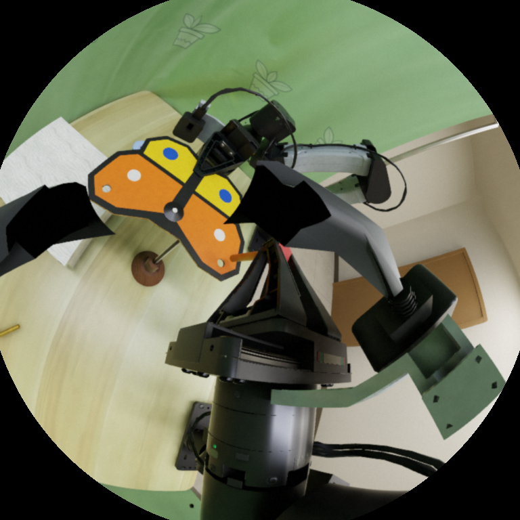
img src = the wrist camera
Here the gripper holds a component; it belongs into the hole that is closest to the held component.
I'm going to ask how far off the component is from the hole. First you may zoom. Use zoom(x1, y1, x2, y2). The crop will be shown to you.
zoom(180, 220, 280, 320)
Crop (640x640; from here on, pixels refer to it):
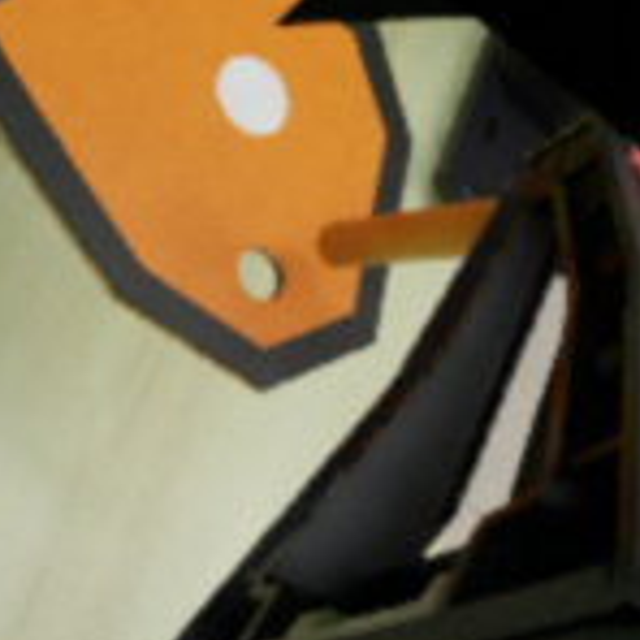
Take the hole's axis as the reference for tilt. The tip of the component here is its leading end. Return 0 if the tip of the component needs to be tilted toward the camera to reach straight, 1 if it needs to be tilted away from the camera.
0
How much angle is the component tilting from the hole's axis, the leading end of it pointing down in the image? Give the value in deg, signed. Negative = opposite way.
-8
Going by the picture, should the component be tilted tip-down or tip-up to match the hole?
tip-down
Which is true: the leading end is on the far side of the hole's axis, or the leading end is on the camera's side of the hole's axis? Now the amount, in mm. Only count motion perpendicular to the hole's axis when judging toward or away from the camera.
Far side, 4 mm
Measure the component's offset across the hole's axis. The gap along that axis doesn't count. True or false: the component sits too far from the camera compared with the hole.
True
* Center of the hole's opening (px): x=261, y=273
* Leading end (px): x=333, y=245
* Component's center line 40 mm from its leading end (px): x=464, y=230
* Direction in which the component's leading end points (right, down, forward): [-0.60, 0.05, 0.80]
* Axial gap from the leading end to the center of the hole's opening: 16 mm
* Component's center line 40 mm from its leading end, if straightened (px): x=495, y=177
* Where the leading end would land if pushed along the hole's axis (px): x=279, y=268
